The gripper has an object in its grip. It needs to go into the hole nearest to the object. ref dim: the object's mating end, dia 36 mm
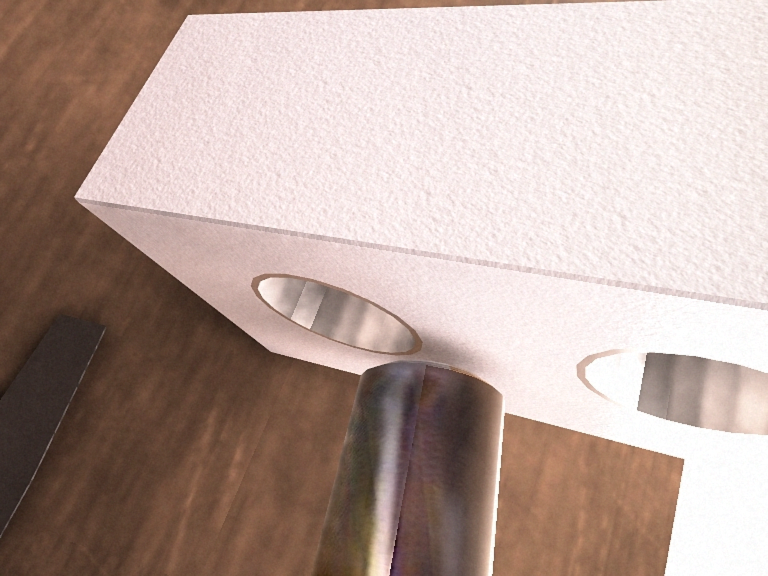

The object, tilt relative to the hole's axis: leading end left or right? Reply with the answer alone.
Left
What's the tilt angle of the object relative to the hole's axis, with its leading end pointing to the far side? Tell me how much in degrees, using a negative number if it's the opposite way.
7
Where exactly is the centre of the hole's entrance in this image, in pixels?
[336, 318]
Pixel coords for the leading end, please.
[433, 380]
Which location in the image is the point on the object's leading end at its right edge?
[493, 394]
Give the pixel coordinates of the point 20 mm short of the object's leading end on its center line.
[419, 463]
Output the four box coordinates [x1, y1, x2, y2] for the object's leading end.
[372, 355, 495, 402]
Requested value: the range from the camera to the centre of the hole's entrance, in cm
14.4 cm
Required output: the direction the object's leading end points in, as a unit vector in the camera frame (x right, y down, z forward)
[0.19, -0.87, 0.46]
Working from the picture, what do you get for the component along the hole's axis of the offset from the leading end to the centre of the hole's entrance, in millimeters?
6.4 mm
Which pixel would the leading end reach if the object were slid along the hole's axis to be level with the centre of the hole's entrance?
[440, 356]
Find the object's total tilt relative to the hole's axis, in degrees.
10°
